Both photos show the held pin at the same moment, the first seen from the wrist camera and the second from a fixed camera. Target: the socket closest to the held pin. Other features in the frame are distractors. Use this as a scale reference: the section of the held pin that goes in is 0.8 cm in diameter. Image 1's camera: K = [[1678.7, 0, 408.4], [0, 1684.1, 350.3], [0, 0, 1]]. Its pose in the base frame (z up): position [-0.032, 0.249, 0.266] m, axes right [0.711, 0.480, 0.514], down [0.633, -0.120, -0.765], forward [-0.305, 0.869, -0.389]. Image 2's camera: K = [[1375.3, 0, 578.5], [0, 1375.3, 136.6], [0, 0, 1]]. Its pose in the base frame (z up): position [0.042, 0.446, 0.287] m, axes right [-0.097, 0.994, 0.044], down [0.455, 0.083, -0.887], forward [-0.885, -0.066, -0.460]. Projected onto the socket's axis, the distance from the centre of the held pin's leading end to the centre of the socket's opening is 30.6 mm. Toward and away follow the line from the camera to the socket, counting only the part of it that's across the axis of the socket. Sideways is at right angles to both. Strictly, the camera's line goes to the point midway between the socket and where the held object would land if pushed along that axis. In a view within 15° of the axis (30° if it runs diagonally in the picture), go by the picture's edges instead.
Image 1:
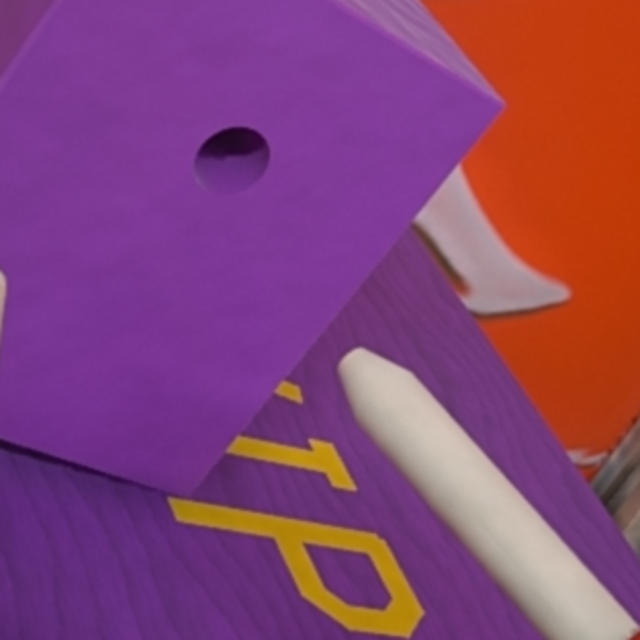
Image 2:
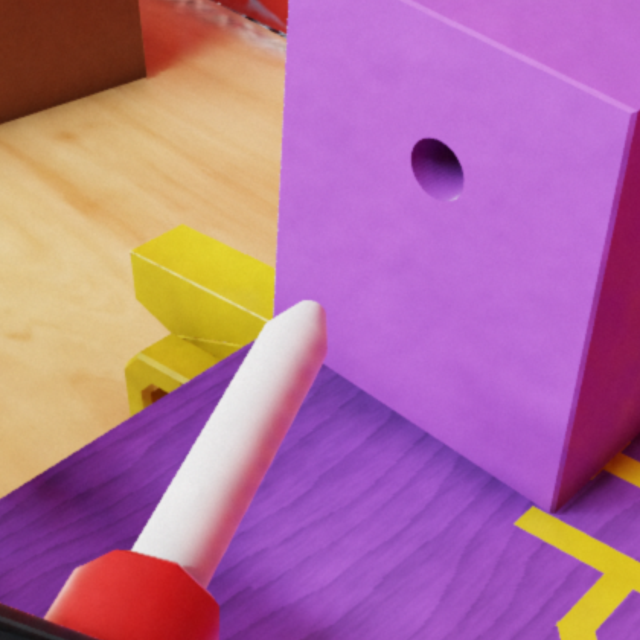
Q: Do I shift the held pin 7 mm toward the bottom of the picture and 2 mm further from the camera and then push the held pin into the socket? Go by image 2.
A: Not yet. That move goes the wrong way. Tilt the held pin's back end 19° toward the top of the picture and 16° further from the camera, pivoting on its leading end. Shift the held pin 7 mm toward the top of the picture and 2 mm further from the camera. Then slide it straight in.

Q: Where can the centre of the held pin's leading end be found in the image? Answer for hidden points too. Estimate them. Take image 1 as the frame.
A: (349, 358)

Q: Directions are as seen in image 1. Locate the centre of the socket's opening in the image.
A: (232, 161)

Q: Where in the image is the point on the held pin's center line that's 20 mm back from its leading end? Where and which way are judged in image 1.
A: (467, 492)

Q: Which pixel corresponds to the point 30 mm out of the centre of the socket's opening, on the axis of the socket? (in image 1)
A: (321, 313)

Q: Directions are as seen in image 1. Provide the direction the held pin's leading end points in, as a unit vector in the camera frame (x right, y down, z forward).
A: [-0.63, -0.70, 0.34]

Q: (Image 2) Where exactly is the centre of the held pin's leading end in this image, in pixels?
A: (312, 311)

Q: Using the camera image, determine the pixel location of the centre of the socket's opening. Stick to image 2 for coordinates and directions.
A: (437, 170)

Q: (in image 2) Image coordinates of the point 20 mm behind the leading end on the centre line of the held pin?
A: (248, 425)

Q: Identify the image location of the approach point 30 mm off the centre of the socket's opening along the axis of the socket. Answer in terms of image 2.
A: (277, 262)

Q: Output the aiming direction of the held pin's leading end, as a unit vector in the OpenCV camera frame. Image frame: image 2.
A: [0.18, -0.51, 0.84]

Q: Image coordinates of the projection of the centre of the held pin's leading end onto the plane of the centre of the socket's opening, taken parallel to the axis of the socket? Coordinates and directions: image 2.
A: (471, 210)

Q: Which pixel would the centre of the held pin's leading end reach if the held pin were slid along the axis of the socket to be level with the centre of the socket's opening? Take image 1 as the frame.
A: (257, 202)
